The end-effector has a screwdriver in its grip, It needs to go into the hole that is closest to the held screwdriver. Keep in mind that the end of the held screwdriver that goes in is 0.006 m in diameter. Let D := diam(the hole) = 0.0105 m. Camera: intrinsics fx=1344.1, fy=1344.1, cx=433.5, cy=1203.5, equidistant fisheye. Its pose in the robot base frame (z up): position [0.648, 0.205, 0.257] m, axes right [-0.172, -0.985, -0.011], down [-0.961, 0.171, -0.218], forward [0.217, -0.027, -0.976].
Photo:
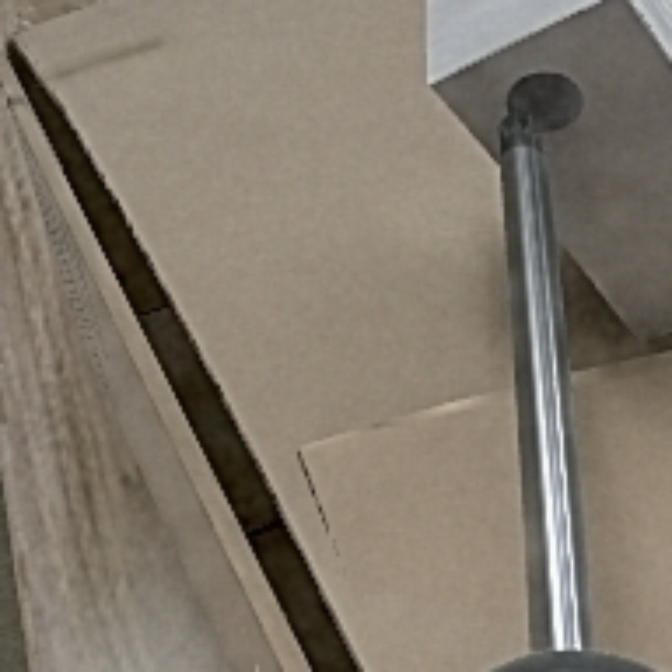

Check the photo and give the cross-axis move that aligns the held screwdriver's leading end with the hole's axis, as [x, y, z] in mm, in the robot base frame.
[-0.6, -3.7, 0.2]

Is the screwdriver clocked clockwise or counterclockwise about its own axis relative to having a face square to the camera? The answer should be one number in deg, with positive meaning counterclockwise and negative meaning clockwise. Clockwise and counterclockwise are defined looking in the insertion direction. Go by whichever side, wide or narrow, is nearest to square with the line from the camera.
15

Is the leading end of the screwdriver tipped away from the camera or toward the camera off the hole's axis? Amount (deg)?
0°

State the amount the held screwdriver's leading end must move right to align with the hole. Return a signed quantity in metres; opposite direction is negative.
0.004

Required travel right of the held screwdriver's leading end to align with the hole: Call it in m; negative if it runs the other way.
0.004

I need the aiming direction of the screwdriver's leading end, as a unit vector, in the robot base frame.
[0.99, -0.17, -0.01]

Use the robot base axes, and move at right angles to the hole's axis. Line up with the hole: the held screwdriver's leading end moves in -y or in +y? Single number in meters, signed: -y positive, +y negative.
0.004

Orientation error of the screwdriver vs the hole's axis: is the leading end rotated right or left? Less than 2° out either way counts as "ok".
ok

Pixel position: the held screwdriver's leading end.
(518, 112)

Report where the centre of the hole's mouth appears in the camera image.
(544, 102)

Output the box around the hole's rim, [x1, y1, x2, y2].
[506, 72, 583, 131]

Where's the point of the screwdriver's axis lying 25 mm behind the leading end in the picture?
(527, 208)

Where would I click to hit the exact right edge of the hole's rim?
(583, 99)

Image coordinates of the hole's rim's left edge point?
(505, 105)

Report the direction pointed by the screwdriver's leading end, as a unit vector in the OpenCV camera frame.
[-0.01, -0.97, 0.23]

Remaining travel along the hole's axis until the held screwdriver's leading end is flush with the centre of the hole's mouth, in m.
0.003 m

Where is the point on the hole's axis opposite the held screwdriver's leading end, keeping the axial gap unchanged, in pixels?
(546, 112)
